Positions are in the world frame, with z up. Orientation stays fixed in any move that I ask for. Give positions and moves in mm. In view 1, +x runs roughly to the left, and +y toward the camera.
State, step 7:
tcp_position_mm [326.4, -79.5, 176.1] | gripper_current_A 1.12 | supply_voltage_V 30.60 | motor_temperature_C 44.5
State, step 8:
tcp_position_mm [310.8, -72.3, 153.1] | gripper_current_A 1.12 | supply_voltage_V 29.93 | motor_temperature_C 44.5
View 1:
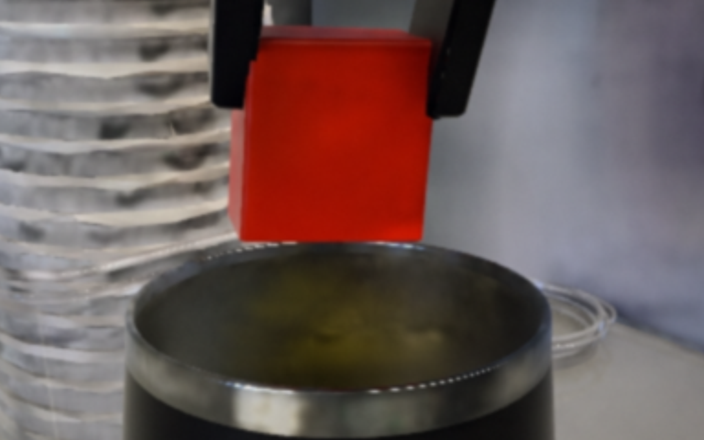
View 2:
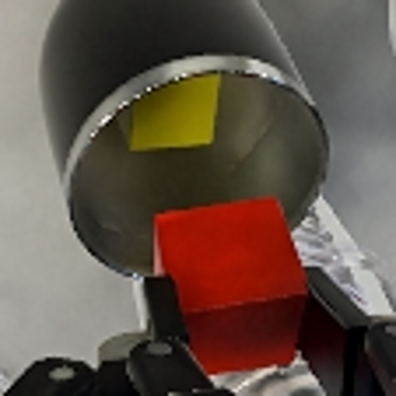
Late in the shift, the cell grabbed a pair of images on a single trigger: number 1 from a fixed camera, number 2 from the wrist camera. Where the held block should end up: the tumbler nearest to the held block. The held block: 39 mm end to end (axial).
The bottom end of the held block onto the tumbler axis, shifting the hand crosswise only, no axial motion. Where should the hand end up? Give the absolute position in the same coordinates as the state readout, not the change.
[309.4, -63.4, 153.1]

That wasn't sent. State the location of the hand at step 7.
[326.4, -79.5, 176.1]
